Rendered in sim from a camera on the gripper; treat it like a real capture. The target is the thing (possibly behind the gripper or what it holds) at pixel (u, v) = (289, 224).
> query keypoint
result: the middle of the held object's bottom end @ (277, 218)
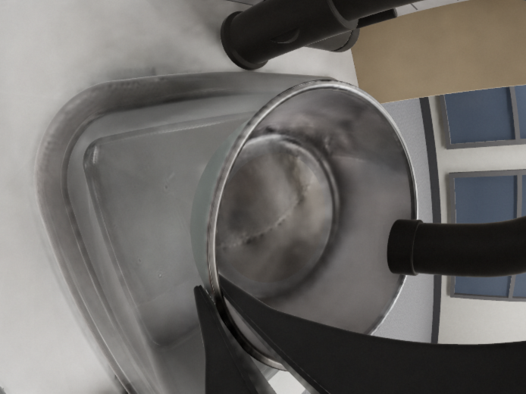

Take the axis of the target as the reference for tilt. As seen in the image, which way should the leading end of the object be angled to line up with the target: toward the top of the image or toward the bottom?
bottom
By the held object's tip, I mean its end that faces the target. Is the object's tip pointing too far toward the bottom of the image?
No
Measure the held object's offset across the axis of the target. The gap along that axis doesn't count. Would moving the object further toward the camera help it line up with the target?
No
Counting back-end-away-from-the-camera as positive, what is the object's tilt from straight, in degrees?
-10.3 degrees
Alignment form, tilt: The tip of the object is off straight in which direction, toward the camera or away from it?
The tip is off straight by 10.3° away from the camera.
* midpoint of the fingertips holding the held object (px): (207, 285)
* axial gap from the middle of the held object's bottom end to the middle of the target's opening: 1.22 cm
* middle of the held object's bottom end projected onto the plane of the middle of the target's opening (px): (261, 217)
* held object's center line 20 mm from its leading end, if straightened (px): (309, 221)
